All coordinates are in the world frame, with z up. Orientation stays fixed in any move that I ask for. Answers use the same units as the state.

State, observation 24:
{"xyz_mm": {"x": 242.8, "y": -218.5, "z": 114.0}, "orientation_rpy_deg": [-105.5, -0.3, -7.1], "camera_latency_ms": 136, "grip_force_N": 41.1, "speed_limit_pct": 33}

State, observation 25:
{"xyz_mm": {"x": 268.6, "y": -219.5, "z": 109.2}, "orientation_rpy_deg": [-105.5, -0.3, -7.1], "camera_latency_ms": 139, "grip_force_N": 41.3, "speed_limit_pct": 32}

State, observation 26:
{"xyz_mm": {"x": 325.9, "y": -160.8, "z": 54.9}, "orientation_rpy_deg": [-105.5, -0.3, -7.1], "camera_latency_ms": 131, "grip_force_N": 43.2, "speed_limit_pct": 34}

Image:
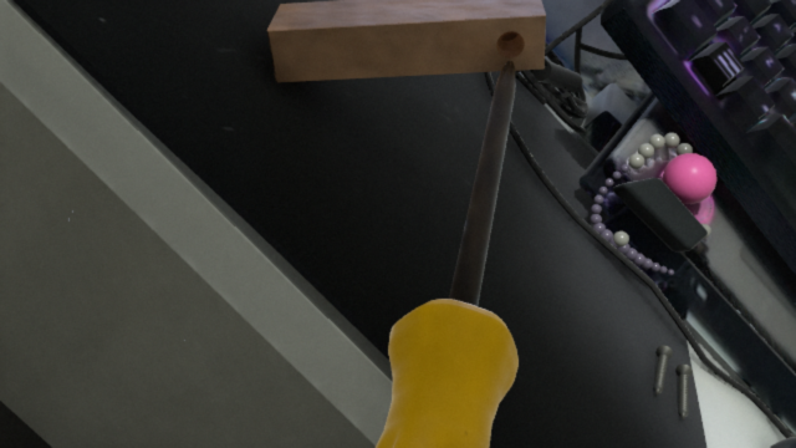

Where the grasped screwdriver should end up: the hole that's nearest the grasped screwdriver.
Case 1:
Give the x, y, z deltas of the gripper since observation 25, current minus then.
{"x": 57.3, "y": 58.7, "z": -54.3}

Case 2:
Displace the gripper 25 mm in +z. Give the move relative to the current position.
{"x": 0.0, "y": 0.0, "z": 25.0}
